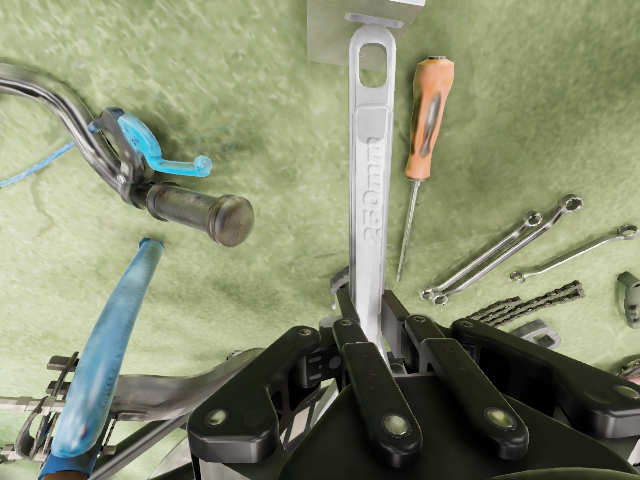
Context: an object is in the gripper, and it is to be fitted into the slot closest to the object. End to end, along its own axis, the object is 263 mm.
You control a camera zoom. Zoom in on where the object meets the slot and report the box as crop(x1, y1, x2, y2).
crop(260, 0, 510, 250)
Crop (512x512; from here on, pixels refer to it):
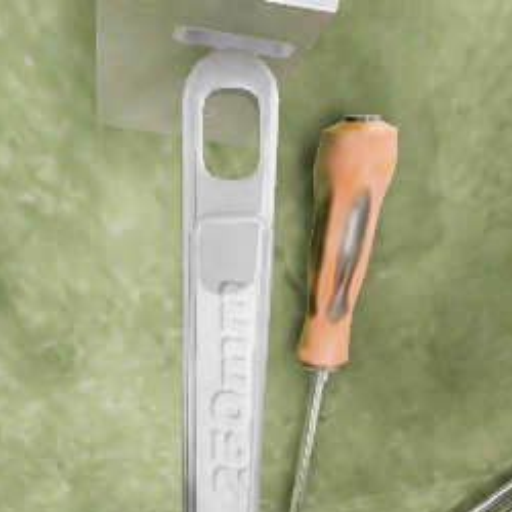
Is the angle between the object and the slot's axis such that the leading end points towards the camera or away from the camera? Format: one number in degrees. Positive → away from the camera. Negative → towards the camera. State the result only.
+3.5
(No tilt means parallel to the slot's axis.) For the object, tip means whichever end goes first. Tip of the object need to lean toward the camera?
Yes
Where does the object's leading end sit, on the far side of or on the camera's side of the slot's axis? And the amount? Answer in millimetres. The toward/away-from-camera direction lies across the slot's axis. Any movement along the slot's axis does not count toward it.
Camera's side, 5 mm
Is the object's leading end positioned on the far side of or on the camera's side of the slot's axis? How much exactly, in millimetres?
Camera's side, 5 mm
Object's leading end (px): (230, 51)
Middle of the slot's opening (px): (233, 42)
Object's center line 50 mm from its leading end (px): (225, 260)
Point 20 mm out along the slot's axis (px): (221, 128)
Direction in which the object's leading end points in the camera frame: [0.00, -0.99, -0.14]
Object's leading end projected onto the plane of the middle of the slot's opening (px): (233, 31)
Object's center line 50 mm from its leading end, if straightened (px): (200, 262)
